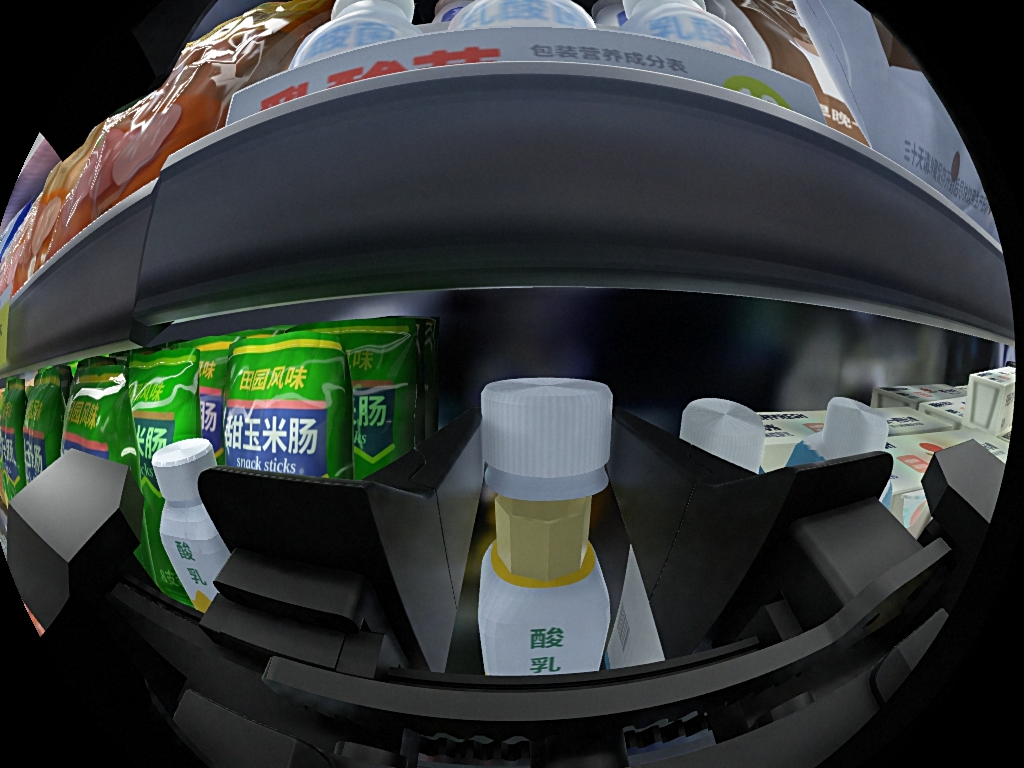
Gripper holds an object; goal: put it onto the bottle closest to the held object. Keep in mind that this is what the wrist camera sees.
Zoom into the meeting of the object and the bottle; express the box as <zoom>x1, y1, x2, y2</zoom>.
<zoom>470, 380, 700, 610</zoom>
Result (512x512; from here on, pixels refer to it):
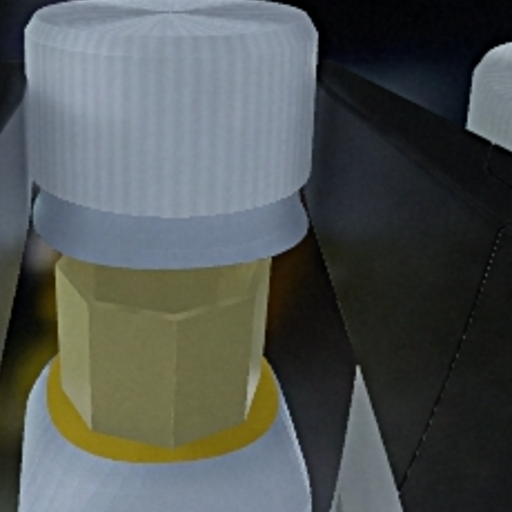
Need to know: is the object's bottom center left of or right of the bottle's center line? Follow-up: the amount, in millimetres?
0.5 mm right
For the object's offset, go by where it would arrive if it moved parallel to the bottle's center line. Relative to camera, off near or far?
Near
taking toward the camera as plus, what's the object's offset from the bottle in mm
+5.3 mm
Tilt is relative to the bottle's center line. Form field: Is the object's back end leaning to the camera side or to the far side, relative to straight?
The back end leans 4° to the far side.
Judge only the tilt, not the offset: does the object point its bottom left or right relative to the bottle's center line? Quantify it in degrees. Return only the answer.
0°
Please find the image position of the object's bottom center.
x=168, y=209
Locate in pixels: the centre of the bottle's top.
x=164, y=261
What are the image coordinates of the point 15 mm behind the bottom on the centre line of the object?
x=170, y=100
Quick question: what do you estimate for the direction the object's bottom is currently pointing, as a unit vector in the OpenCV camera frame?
[0.01, 0.99, 0.14]
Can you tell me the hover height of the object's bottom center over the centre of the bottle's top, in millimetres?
11.1
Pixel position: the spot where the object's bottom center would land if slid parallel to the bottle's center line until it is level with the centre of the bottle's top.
x=167, y=280
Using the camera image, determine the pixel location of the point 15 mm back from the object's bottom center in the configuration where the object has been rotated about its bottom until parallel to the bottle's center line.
x=169, y=102
